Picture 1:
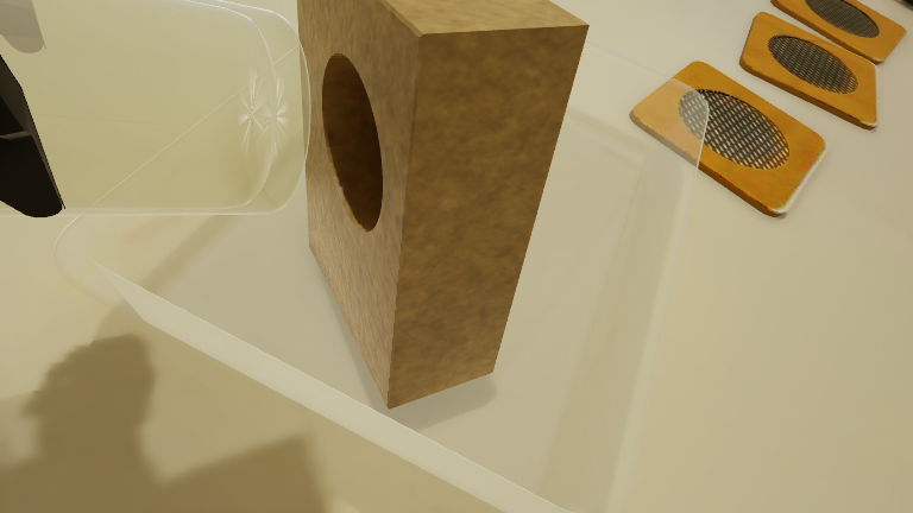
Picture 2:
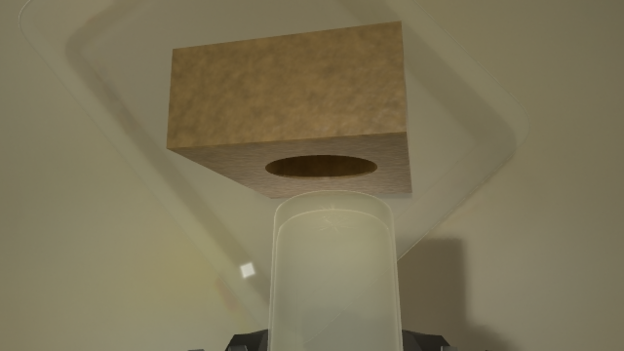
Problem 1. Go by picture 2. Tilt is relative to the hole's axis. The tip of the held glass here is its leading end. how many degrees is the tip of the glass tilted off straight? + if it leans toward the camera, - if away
-14°
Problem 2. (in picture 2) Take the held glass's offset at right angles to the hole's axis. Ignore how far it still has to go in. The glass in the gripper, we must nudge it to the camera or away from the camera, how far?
Away from the camera, 22.8 mm.
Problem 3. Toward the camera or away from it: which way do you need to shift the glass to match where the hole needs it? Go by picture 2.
Away
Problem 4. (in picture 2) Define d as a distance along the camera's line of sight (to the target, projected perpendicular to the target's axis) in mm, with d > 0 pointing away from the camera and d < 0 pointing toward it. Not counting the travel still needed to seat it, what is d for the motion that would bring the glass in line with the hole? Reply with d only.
22.8
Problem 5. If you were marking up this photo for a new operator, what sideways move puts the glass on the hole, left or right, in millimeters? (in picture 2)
Left, 6.6 mm
